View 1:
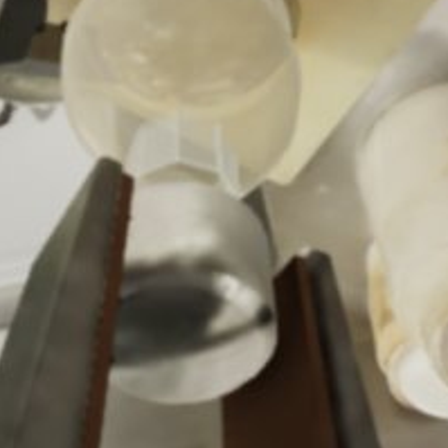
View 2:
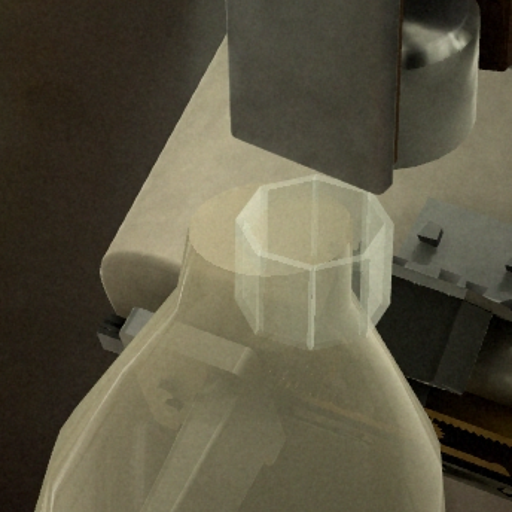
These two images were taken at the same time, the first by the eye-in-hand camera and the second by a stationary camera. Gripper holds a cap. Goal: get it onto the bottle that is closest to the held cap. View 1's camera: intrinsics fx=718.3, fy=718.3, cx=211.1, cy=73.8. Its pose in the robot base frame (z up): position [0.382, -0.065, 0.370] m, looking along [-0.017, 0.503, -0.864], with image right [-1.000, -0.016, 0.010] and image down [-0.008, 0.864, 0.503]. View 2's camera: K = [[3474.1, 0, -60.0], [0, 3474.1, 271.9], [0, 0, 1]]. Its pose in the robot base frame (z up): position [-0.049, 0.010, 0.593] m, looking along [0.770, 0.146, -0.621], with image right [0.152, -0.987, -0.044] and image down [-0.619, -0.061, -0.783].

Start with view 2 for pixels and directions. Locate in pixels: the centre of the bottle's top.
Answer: (314, 220)
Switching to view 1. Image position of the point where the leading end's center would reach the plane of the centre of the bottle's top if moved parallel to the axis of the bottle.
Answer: (183, 169)
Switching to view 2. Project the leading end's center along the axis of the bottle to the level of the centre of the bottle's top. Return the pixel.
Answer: (372, 226)
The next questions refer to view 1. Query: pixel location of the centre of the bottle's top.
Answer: (180, 204)
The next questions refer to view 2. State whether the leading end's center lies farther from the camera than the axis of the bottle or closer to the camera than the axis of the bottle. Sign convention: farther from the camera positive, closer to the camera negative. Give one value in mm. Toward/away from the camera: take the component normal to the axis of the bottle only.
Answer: -1
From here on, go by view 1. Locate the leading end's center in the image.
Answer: (180, 250)
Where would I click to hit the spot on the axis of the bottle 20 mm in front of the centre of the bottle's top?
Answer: (177, 278)
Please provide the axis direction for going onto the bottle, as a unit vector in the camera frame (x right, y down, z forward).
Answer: [-0.01, -0.50, 0.86]
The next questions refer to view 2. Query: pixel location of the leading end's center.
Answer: (377, 111)
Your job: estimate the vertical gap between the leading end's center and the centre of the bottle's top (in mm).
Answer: 22 mm
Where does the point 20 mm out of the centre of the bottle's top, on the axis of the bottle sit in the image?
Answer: (317, 117)
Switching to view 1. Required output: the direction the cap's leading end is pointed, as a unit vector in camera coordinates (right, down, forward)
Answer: [-0.01, -0.51, 0.86]
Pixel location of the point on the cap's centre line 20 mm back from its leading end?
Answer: (176, 348)
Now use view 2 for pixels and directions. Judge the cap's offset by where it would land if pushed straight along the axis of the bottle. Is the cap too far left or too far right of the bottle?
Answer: right
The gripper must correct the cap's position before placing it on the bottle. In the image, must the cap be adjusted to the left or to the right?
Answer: To the left
